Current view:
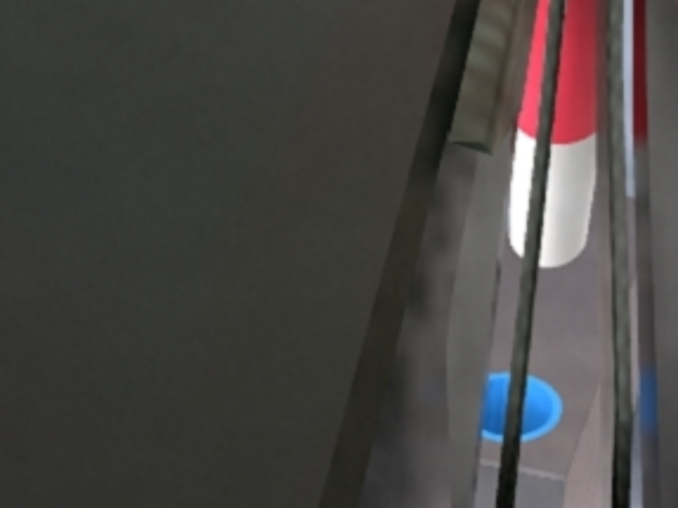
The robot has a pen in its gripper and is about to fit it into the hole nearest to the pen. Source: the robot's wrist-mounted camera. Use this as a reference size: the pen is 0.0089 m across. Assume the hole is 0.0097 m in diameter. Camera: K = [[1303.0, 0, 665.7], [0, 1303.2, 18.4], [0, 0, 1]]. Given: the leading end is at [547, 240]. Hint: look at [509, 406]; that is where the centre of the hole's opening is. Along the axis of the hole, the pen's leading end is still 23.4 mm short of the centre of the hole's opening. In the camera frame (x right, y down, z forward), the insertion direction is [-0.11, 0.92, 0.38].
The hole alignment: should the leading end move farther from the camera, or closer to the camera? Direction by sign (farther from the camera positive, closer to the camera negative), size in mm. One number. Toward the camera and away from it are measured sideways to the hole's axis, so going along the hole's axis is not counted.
+2.6

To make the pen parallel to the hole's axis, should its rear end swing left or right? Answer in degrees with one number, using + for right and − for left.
+1

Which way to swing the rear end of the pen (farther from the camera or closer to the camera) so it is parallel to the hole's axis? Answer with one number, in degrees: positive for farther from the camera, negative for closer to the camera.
+21
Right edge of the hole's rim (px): [553, 408]
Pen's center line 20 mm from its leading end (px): [558, 109]
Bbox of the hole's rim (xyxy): [464, 377, 553, 435]
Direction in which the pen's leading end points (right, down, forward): [-0.11, 0.72, 0.68]
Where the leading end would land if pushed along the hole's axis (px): [531, 423]
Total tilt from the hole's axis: 21°
